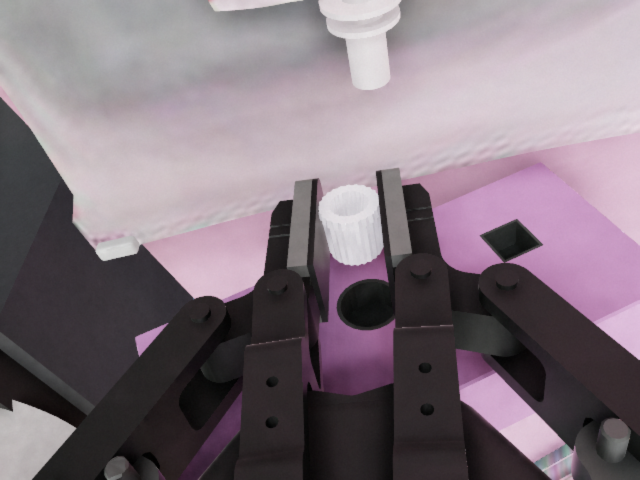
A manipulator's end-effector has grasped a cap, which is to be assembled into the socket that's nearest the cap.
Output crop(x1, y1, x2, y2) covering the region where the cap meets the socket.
crop(240, 180, 440, 380)
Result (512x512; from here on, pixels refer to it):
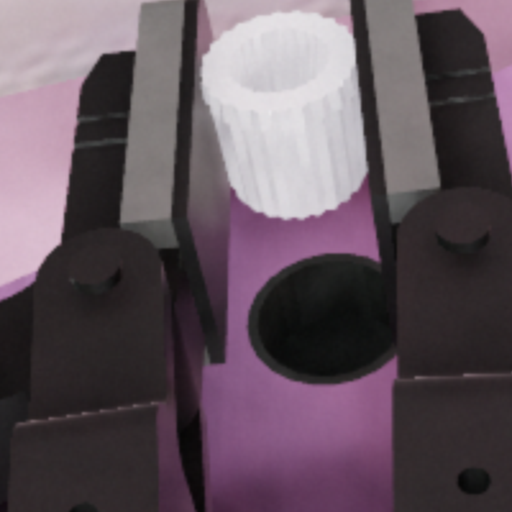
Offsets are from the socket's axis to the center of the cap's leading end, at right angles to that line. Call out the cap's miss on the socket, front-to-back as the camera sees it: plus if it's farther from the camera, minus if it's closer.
+7.9 mm
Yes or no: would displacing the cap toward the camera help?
Yes
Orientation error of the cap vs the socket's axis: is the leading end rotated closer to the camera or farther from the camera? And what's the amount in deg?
4° closer
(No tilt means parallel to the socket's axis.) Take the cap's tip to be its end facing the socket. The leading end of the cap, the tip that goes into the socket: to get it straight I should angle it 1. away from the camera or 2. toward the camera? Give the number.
1
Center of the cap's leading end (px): (301, 177)
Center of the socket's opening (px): (330, 316)
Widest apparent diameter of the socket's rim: 148 px
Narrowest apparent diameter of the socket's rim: 114 px
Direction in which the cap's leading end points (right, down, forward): [0.18, 0.74, 0.65]
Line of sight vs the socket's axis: 40°
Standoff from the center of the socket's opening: 1.55 cm
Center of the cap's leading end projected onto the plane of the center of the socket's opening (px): (320, 266)
